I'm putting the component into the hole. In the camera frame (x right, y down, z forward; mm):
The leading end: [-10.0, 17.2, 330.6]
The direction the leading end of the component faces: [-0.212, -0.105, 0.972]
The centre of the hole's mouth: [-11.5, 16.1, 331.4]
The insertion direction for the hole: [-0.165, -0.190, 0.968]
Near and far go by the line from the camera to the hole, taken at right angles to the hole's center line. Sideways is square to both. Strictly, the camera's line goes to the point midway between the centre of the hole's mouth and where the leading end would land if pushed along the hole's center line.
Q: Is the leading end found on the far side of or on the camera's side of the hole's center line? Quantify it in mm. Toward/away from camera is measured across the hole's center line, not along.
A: Far side, 1.5 mm
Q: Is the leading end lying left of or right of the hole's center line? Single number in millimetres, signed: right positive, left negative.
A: 0.7
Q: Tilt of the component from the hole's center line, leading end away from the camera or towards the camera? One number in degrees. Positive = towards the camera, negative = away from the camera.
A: -3
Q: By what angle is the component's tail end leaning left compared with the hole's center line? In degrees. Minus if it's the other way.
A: -5
